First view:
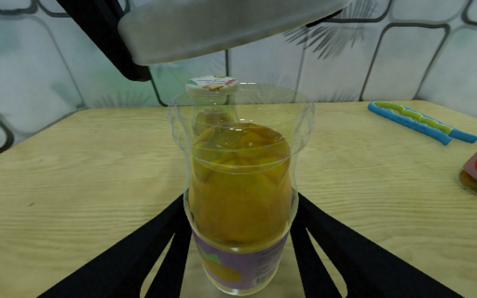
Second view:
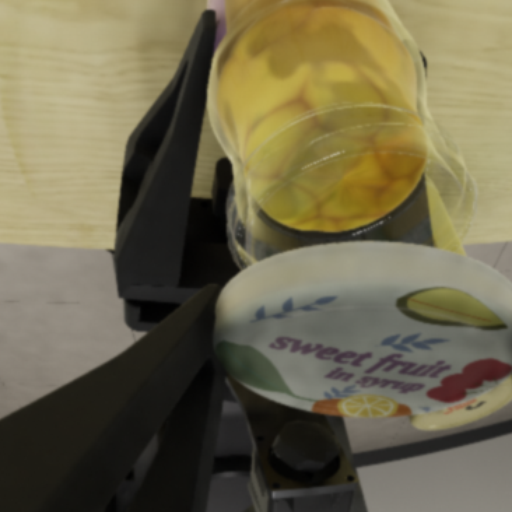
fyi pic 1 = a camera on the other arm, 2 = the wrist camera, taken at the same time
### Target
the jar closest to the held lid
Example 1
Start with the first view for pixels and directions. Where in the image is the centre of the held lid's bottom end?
[234, 30]
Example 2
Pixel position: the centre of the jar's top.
[241, 96]
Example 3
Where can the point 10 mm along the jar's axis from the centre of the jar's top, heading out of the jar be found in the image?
[241, 68]
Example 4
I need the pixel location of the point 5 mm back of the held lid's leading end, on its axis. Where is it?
[229, 9]
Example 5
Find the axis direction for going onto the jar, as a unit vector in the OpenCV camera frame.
[0.00, 0.82, 0.58]
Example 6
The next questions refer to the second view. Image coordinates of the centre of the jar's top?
[360, 241]
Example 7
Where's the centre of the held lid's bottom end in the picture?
[370, 329]
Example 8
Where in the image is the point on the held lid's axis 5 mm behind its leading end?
[370, 352]
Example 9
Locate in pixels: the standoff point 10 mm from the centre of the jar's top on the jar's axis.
[372, 278]
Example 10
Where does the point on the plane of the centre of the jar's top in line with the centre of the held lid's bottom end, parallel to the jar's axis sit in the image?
[347, 248]
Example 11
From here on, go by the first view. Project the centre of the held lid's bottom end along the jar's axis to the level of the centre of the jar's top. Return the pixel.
[234, 98]
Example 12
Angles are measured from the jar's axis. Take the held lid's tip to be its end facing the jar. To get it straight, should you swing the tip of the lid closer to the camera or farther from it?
closer
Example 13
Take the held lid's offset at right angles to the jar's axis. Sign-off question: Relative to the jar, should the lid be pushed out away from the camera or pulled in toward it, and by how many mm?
Out away from the camera, 2.5 mm
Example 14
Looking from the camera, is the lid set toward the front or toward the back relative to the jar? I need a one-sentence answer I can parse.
It is set toward the front.
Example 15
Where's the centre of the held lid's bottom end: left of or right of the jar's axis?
left
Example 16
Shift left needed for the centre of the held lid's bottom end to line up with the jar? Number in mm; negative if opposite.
-2.4
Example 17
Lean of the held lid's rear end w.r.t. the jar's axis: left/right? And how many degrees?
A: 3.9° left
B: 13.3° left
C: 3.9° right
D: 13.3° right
B
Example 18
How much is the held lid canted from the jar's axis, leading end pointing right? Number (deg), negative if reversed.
13.3
